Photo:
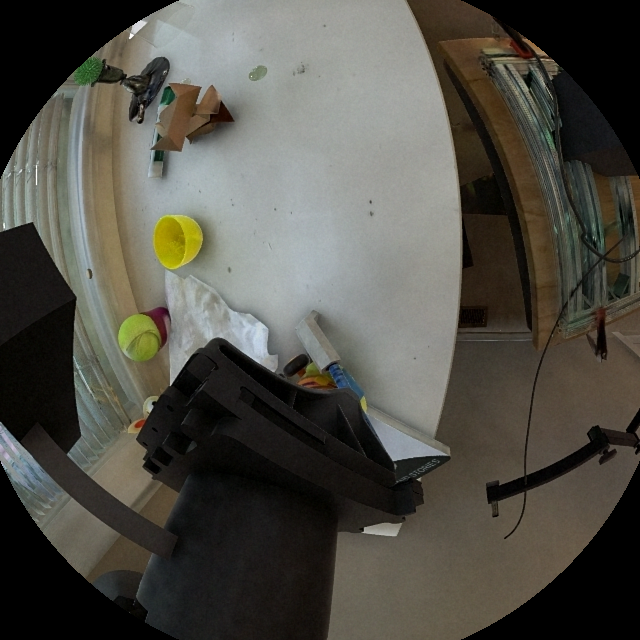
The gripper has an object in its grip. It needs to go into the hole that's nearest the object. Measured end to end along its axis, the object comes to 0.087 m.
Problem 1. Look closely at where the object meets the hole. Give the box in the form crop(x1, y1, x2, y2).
crop(280, 320, 380, 420)
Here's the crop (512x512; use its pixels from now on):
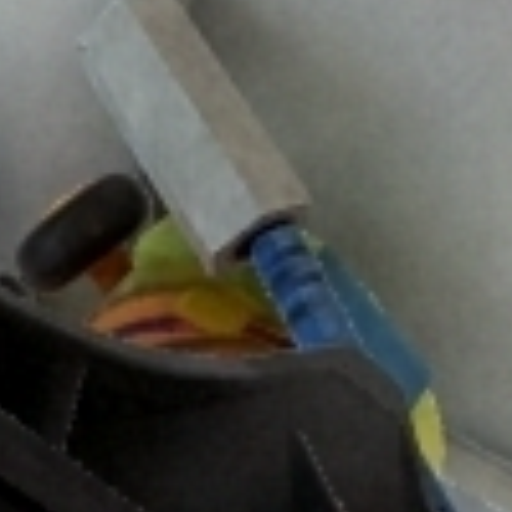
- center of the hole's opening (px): (261, 240)
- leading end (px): (274, 242)
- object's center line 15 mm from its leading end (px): (315, 318)
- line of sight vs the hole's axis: 72°
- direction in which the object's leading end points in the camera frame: [-0.37, -0.65, 0.66]
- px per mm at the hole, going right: 6.4
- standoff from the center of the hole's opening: 2 mm
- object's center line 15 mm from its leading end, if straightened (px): (326, 320)
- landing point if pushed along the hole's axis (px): (269, 234)

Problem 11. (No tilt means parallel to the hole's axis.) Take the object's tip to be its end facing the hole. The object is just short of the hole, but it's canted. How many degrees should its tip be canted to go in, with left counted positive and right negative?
+5°

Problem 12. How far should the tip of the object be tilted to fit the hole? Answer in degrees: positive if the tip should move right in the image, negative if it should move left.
-5°

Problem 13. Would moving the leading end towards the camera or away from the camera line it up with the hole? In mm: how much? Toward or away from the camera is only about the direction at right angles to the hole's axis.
Hard to tell from this view: somewhere between 4 mm towards and 8 mm away. A closer look or another angle would help.

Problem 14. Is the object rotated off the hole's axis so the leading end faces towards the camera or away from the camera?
away

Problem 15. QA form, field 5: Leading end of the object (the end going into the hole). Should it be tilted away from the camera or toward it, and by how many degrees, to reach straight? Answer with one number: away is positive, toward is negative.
-13°
